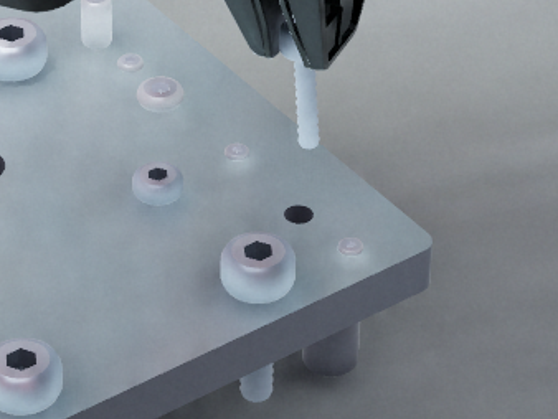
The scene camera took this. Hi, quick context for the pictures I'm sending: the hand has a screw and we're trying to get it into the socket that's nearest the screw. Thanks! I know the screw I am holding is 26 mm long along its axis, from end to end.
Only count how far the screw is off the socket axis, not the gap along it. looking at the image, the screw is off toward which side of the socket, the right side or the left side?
the right side

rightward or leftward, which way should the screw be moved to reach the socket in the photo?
leftward

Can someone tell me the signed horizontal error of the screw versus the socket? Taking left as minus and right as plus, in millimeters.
+1.4 mm

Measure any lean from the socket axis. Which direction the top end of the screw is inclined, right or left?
It is inclined to the left.

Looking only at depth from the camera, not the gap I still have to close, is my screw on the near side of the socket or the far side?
It's on the far side.

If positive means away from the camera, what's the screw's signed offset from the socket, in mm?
+7.5 mm

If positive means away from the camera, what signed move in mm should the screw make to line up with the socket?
-7.5 mm
